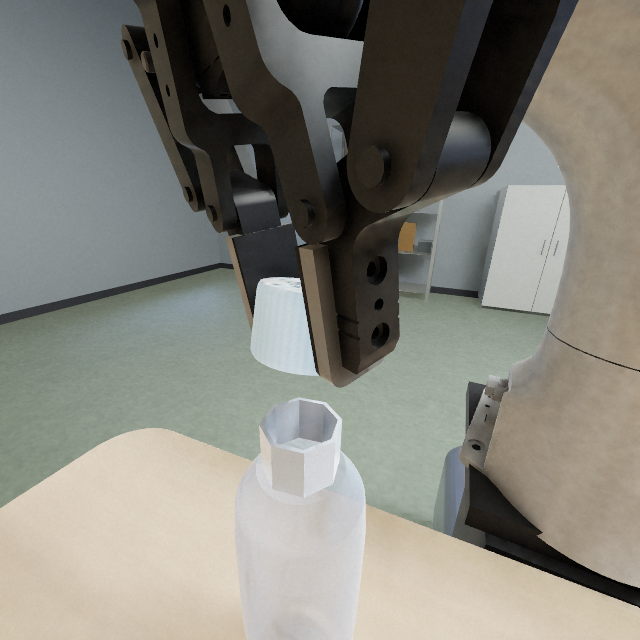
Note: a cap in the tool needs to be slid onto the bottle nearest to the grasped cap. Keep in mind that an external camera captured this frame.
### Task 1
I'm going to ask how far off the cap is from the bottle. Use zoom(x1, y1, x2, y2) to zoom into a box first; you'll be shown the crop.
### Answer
zoom(210, 280, 420, 490)
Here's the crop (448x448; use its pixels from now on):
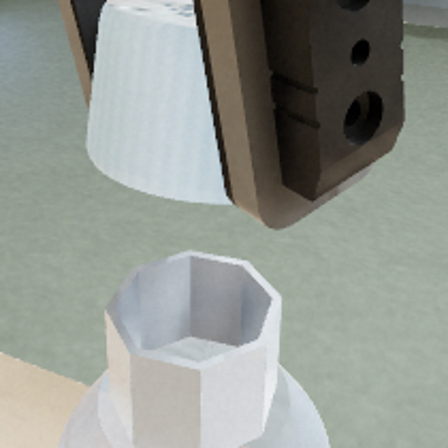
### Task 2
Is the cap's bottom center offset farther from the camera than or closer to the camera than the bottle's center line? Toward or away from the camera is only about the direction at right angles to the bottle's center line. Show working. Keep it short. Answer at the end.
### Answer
Bottom at (199, 156), bottle at (194, 302)
Gap along the axis ≈ 25.1 mm
Pushed straight on, it lands at (199, 291)
Its miss has a component of 10.8 px farther from the camera
Scale that way ≈ 4.03 px/mm
Offset = 10.8 / 4.03 = 2.7 mm
So: farther
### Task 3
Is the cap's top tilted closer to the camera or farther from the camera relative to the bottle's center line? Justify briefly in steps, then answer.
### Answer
If it were straight, the cap would be seen about 63° from end-on
It's seen about 69° from end-on
Its top leans 69 - 63 = 6° farther from the camera, so its bottom points closer to the camera
So: farther
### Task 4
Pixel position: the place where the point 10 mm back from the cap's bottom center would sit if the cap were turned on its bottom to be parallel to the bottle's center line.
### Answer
(200, 95)
